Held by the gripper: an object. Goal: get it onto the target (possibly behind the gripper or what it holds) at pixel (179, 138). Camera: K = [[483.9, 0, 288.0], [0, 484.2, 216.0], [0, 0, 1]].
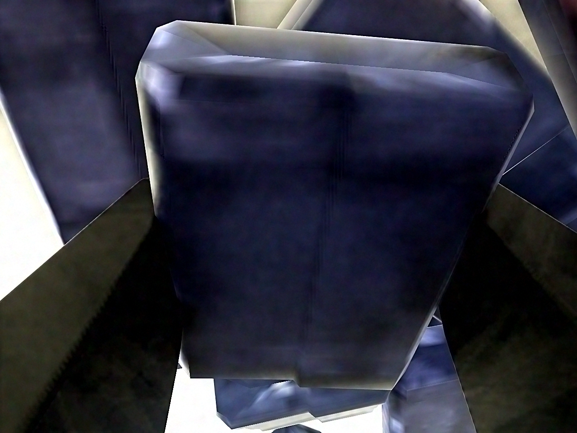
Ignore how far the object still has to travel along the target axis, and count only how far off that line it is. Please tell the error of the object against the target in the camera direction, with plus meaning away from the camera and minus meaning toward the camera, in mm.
+3.2 mm
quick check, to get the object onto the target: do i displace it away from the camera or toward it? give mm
toward the camera, 3.2 mm
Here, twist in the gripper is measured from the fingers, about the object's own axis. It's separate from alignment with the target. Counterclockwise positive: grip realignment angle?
+6°
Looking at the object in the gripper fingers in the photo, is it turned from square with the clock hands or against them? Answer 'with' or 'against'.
with
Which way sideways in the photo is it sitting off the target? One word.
right
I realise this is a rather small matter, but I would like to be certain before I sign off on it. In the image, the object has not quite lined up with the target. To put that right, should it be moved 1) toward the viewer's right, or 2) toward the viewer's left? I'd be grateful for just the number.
2
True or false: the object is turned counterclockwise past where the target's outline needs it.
False
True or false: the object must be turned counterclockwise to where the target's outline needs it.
True
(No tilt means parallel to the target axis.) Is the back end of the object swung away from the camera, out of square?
Yes
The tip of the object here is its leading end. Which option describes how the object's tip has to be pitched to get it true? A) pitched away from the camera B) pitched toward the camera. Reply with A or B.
A
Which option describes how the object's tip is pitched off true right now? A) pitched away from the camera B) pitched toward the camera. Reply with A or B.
B
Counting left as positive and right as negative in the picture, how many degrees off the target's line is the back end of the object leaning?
6°
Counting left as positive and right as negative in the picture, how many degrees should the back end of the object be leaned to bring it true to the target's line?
-6°
